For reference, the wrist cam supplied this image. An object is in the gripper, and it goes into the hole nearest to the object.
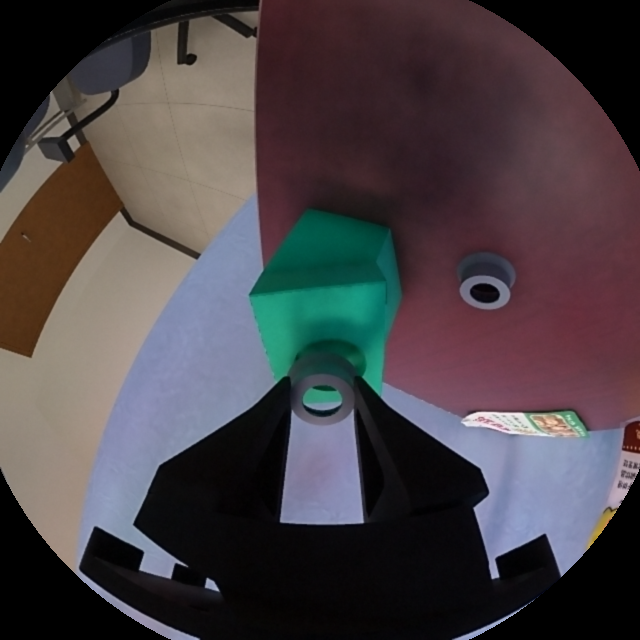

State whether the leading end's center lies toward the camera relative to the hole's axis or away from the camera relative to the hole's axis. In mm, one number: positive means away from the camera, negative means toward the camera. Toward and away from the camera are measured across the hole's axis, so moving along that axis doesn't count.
4.6
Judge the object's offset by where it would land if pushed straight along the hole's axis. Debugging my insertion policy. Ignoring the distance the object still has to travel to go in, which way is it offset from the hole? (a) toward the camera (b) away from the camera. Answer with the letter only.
b
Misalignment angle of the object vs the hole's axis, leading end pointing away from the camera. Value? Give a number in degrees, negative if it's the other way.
15
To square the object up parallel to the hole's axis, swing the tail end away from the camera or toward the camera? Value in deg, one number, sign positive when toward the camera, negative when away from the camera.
-15
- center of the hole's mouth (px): [330, 367]
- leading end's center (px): [322, 384]
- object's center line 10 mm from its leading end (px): [322, 395]
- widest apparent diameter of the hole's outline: 73 px
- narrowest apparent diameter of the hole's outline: 53 px
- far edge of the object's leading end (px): [323, 412]
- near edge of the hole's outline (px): [330, 338]
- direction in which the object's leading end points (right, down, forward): [0.02, -0.31, 0.95]
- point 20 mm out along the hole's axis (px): [330, 396]
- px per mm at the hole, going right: 1.9
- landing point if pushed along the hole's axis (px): [322, 373]
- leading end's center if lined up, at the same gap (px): [330, 378]
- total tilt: 15°
